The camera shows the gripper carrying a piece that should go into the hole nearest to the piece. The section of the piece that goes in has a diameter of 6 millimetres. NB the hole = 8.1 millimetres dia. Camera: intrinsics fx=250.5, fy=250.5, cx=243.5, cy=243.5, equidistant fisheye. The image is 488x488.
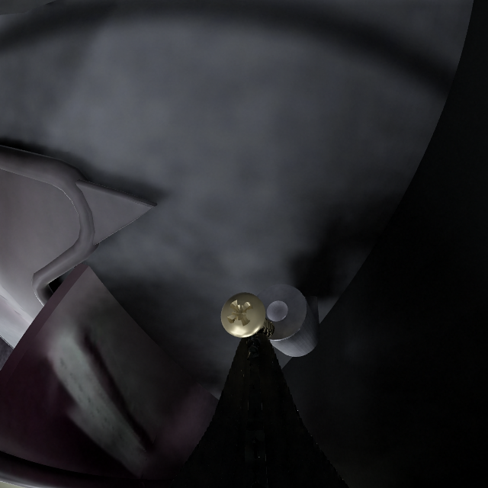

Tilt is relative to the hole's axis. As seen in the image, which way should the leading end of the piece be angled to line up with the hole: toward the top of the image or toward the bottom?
bottom
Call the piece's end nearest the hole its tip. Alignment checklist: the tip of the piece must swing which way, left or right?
right
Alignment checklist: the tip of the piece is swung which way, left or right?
left
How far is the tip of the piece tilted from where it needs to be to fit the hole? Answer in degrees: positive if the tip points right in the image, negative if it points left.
-4°
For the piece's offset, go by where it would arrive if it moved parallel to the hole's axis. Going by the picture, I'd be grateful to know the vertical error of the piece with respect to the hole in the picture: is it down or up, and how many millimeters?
Down, 7.1 mm
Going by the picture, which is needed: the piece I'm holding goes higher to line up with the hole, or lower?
higher
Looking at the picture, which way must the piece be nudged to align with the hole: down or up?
Up
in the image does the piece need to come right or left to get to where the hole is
right
